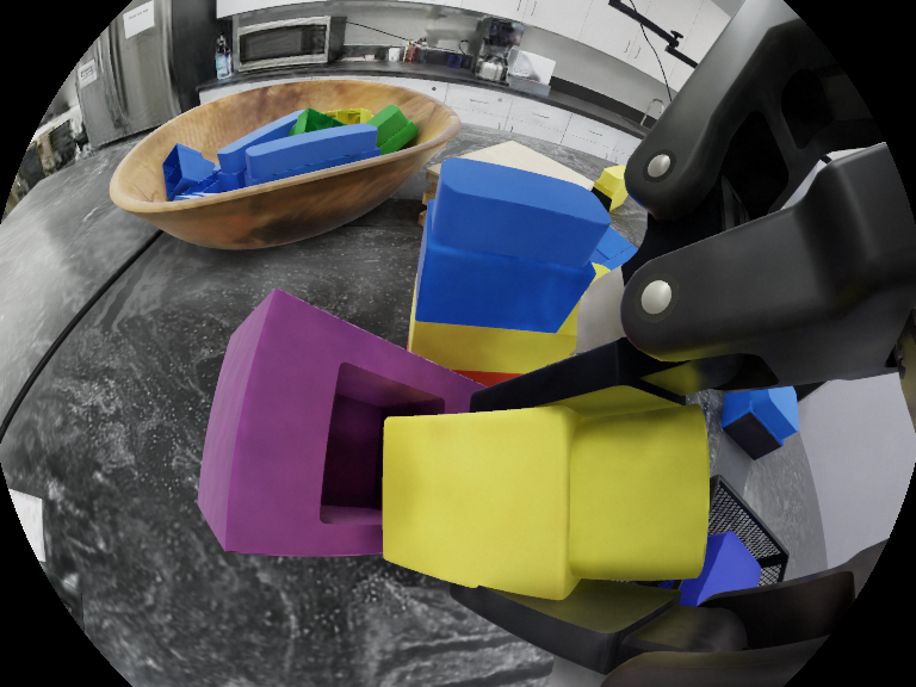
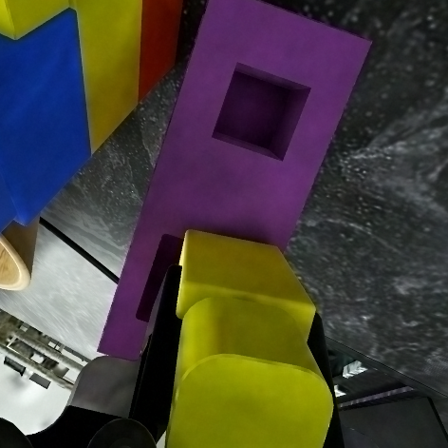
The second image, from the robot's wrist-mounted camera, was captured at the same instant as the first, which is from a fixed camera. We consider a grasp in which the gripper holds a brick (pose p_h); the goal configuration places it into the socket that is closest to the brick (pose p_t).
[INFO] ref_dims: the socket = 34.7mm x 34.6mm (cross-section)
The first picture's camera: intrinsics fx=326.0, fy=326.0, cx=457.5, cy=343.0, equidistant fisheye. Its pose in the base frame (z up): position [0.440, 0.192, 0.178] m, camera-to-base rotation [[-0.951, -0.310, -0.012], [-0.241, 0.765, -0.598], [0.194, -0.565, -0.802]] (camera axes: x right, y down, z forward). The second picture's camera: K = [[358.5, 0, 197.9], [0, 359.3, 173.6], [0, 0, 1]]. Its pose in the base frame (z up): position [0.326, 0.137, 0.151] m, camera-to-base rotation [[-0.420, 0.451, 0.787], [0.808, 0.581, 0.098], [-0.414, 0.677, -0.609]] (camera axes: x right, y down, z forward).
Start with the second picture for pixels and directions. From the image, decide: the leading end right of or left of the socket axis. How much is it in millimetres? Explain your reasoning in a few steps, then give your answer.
Leading end at (223, 281), socket at (194, 291)
Gap along the axis ≈ 4.7 mm
Pushed straight in, it lands at (222, 274)
Its miss has a component of 27.6 px right
Scale that way ≈ 2.84 px/mm
Offset = 27.6 / 2.84 = 9.7 mm
Final answer: 9.7 mm right
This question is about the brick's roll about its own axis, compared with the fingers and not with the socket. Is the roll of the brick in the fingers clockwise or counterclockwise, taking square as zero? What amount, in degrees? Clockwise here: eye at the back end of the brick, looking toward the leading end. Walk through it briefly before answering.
Across its leading end, its midline runs from (177, 272) to (268, 290)
Square in the fingers, that would run from (179, 266) to (266, 296)
So it's rolled about 9° counterclockwise
Final answer: 9° counterclockwise
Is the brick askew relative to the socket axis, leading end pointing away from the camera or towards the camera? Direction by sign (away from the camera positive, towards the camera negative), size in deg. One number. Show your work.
Leading end at (223, 281)
50 mm back along its center line: (242, 396)
If it were straight, that would be at (232, 406)
The difference has a component of 9.1 px towards the camera
At about 4.27 px/mm, that's 9.1 / 4.27 = 2.1 mm
Its back end leans asin(2.1 / 50) = 2° that way, so its leading end points away from the camera
Final answer: 2
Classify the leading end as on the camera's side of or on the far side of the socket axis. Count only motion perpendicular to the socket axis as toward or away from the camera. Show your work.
The second picture: leading end at (223, 281), socket at (194, 291)
The first picture: leading end at (431, 485), socket at (392, 452)
Let g be the gap along the axis, d the offset away from the second picture's camera, and s the offset to the right in the second picture
s ≈ 9.7 mm
In the second picture it looks -3.9 mm out along the axis: 0.5 g + 0.86 d - 0.06 s = -3.9
In the first picture it looks 9.5 mm out along the axis: 0.64 g - 0.75 d + 0.17 s = 9.5
Solving: g = 4.6 mm, d = -6.5 mm
Final answer: Camera's side
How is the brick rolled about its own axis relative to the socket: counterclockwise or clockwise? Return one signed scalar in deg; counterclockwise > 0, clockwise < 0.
7
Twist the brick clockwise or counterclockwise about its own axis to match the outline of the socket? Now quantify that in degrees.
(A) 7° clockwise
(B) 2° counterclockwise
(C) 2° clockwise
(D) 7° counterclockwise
A
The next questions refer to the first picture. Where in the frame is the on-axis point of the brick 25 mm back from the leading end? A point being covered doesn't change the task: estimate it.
(528, 493)
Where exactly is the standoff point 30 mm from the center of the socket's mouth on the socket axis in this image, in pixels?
(503, 452)
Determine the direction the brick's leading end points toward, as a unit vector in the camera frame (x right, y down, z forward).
[-0.81, 0.18, 0.56]
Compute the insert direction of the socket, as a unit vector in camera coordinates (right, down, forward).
[-0.78, 0.22, 0.59]
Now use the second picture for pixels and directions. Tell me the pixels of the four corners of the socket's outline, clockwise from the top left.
(162, 232), (258, 263), (224, 346), (134, 318)
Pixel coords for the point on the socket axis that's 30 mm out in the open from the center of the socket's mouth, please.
(190, 349)
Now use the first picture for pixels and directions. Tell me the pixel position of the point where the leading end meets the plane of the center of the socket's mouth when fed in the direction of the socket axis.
(418, 484)
